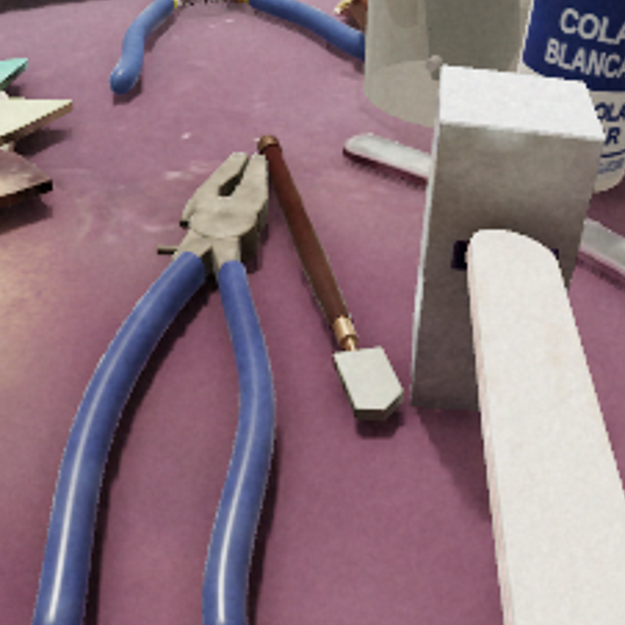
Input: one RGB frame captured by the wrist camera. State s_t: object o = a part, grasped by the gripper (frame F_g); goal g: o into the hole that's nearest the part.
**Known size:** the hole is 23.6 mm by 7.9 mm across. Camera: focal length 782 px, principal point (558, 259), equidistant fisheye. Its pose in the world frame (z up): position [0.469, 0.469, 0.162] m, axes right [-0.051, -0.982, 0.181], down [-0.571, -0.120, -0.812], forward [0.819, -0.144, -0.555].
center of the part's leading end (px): (508, 238)
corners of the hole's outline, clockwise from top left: (458, 241), (555, 249), (549, 276), (455, 268)
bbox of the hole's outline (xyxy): [455, 241, 555, 276]
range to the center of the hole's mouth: 19.0 cm
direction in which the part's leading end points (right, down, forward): [-0.14, -0.49, 0.86]
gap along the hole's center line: 9.4 mm
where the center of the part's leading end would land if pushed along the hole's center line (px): (505, 216)
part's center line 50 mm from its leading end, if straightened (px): (528, 398)
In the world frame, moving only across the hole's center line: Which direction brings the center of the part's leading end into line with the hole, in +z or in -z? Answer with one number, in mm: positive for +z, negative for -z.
-12.1
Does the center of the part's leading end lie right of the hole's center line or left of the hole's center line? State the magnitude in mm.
right, 1.3 mm
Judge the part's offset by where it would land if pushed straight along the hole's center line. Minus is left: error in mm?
1.3 mm
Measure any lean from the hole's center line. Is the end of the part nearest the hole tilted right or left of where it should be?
left
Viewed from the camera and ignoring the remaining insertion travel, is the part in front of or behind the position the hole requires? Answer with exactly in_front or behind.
in_front
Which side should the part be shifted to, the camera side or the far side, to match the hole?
The far side, 12.1 mm.
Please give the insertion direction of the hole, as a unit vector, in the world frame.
[1.00, 0.07, 0.00]
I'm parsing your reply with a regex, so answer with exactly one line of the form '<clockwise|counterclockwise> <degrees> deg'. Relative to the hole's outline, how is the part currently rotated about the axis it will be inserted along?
clockwise 10.0 deg
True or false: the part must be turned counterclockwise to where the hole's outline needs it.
True
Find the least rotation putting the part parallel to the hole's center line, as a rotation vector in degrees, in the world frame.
[0, -6, 0]
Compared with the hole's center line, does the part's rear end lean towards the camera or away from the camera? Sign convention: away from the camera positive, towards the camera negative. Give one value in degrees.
-5.7
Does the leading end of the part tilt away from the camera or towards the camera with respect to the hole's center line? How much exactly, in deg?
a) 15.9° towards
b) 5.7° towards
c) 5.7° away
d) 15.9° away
c
